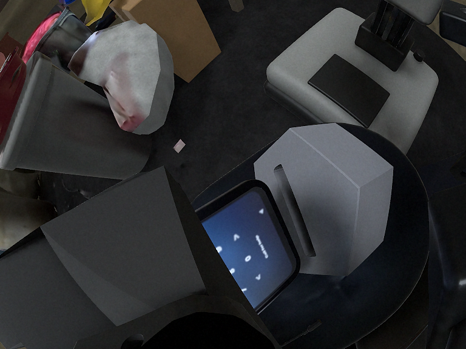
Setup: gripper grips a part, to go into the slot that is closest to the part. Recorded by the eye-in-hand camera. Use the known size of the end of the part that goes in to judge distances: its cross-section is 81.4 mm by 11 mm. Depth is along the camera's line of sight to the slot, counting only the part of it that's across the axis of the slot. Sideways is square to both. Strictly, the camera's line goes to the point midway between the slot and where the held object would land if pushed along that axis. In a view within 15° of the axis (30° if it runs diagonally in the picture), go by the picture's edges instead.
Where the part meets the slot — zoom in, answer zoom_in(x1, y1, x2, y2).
zoom_in(226, 100, 466, 340)
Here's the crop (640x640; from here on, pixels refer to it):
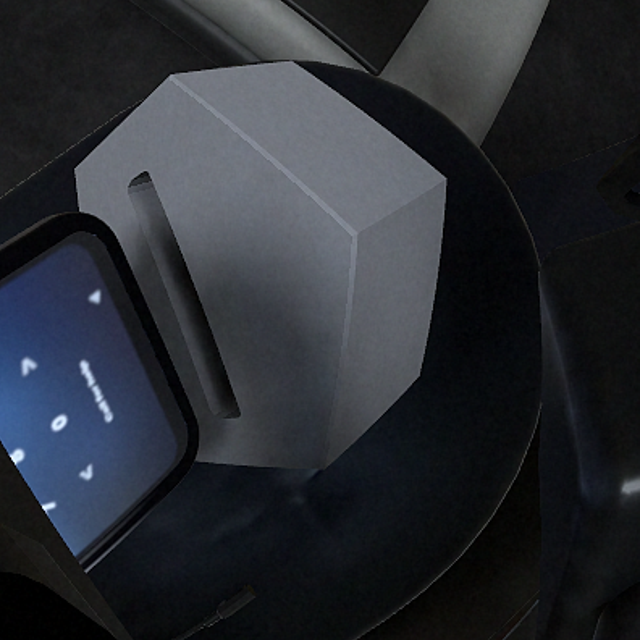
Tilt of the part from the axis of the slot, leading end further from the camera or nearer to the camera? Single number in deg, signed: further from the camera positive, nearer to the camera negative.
2
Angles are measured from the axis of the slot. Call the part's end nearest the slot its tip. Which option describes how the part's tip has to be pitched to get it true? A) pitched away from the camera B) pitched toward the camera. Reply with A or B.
B
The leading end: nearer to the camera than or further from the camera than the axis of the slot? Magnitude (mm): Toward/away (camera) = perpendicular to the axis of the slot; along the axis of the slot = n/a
Nearer, 21 mm
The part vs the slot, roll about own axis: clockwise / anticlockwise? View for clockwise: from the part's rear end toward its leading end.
Clockwise
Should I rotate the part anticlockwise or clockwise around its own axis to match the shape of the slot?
Anticlockwise
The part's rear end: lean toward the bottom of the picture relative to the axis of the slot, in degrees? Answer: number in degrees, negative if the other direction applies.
15
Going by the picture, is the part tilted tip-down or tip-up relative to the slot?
tip-up
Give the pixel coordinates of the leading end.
(151, 334)
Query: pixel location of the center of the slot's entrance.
(183, 298)
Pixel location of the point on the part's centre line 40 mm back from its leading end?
(36, 430)
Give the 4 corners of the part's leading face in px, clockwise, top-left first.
(87, 223), (112, 218), (205, 431), (179, 425)
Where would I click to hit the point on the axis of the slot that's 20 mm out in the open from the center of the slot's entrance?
(135, 319)
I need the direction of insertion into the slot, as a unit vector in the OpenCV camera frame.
[0.89, -0.23, 0.40]
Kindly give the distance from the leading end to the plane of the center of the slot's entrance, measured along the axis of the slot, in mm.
30 mm
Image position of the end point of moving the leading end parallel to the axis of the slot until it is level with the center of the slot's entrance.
(229, 297)
